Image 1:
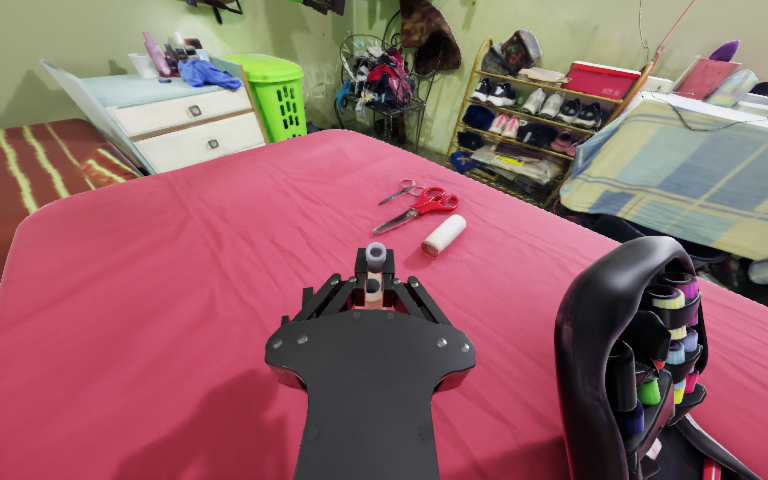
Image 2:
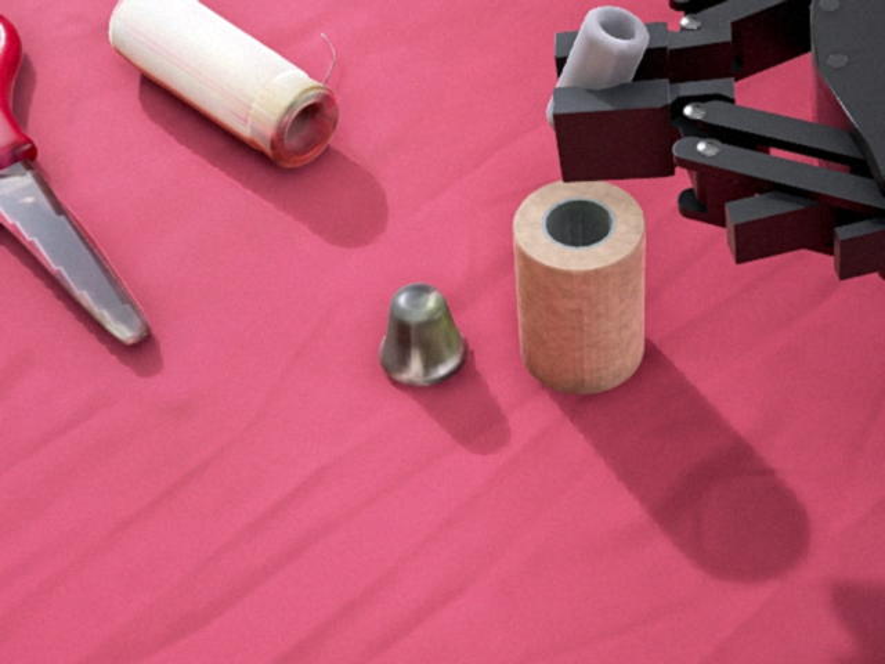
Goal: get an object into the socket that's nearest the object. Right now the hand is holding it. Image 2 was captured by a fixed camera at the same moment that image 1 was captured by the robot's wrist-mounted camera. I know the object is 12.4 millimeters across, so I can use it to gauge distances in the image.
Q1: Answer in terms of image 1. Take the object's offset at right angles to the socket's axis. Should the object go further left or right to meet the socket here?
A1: left
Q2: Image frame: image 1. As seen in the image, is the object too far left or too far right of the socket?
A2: Too far right
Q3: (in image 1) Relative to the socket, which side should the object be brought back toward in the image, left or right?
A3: Left
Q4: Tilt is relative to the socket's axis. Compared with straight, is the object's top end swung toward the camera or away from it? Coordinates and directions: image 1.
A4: The top end is swung toward the camera.
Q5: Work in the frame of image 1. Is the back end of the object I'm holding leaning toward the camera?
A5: Yes.
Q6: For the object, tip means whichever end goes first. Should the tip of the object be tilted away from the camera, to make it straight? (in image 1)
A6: No
